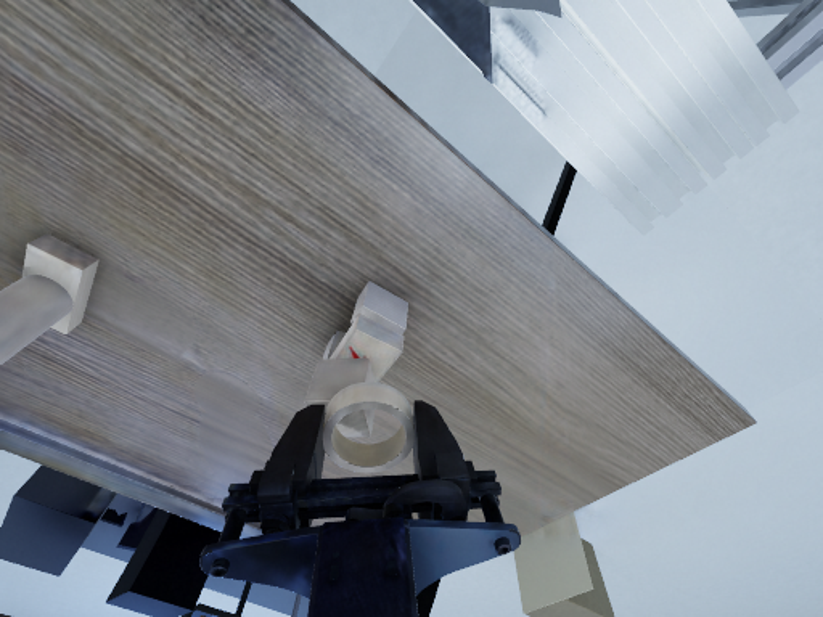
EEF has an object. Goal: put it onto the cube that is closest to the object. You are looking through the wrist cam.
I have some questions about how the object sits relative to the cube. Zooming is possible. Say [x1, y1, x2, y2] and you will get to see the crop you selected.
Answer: [240, 290, 460, 510]
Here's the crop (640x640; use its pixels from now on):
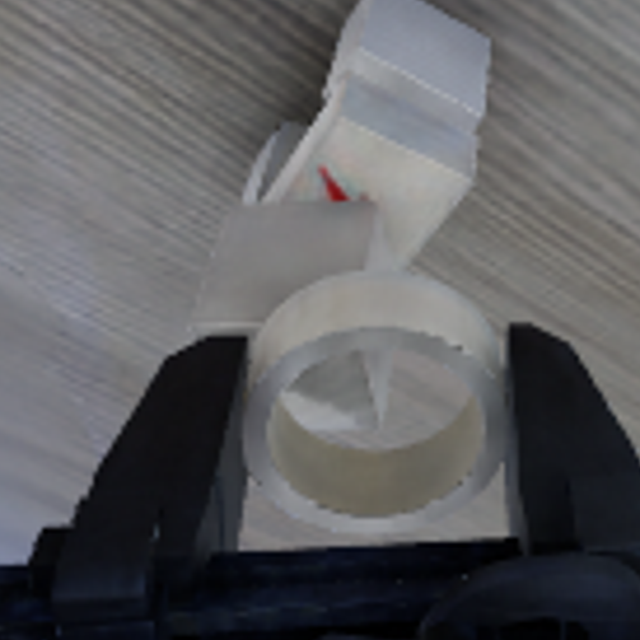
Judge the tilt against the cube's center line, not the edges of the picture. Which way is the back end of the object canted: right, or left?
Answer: It's canted right.
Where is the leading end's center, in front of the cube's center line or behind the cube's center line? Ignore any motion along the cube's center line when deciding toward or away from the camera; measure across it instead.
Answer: in front
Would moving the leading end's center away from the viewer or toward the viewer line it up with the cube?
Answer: away
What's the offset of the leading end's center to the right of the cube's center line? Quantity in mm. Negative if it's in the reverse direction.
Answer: +14.6
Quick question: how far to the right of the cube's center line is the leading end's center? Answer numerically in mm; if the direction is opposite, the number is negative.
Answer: +14.6
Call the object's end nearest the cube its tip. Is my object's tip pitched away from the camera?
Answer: Yes.
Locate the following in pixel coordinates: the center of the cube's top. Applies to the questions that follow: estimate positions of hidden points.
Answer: (287, 381)
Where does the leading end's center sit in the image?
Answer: (376, 373)
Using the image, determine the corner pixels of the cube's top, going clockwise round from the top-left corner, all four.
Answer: (185, 327), (358, 322), (383, 432), (223, 436)
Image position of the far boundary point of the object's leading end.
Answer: (357, 470)
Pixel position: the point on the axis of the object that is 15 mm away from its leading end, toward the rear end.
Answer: (376, 435)
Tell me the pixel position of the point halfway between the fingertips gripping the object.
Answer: (376, 385)
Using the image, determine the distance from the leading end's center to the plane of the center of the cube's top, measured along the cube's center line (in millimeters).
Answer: 5.2 mm
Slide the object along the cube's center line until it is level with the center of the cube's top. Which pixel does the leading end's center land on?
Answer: (380, 349)
